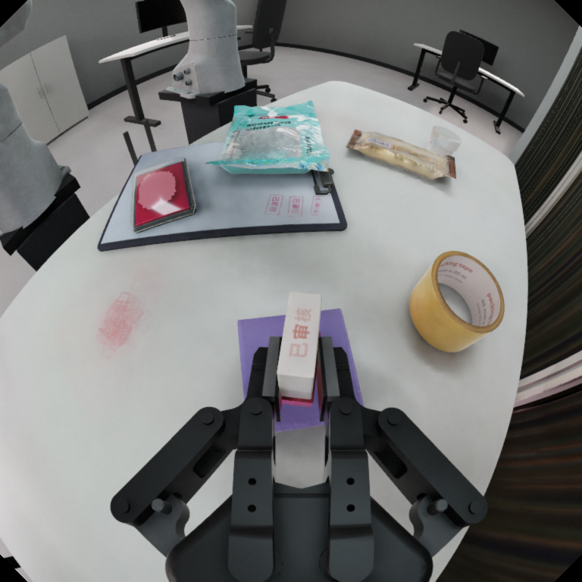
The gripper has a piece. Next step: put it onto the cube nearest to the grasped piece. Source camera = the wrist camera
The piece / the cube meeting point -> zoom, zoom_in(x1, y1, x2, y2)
zoom_in(180, 270, 400, 490)
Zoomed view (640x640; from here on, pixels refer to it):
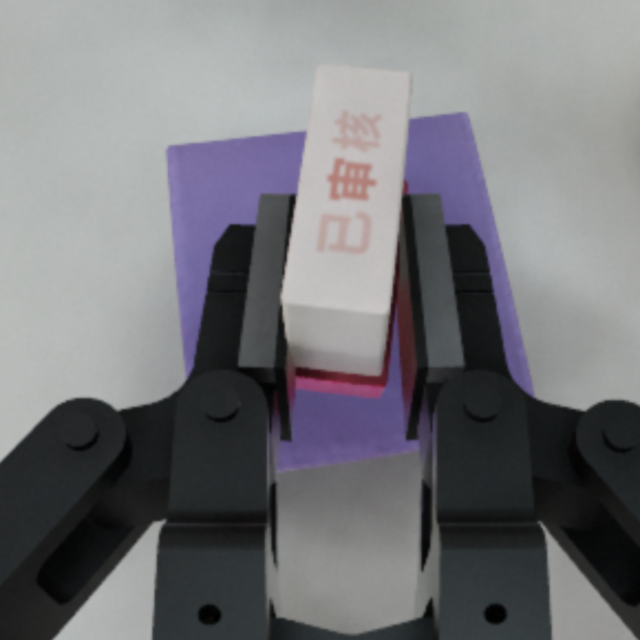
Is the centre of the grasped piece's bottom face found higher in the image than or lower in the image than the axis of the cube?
lower
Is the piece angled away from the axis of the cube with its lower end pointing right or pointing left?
right
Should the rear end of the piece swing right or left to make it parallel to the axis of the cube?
right
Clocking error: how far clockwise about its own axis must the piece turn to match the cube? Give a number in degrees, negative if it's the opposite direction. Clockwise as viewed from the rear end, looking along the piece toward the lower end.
-16
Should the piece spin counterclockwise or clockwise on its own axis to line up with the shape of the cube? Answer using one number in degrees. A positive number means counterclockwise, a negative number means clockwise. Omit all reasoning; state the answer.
16
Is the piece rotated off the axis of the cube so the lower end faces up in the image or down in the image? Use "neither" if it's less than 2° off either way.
neither
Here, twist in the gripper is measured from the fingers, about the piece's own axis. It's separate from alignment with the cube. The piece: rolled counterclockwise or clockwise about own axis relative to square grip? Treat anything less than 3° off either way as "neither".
clockwise
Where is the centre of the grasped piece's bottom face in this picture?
(346, 299)
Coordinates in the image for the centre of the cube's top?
(345, 283)
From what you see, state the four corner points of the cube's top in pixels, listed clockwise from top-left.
(164, 143), (469, 109), (542, 423), (196, 479)
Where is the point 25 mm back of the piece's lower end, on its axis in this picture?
(348, 265)
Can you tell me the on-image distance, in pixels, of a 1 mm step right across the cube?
5.0
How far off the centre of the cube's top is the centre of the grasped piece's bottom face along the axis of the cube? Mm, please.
Can't tell exactly when looking along the axis: probably 0 to 8 mm. A look from the side would help.
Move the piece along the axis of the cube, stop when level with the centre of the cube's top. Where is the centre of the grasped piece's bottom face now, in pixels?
(345, 303)
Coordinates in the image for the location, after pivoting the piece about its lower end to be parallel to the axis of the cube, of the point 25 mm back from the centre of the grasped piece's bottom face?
(358, 265)
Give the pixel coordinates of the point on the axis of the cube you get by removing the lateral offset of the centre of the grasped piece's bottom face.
(347, 280)
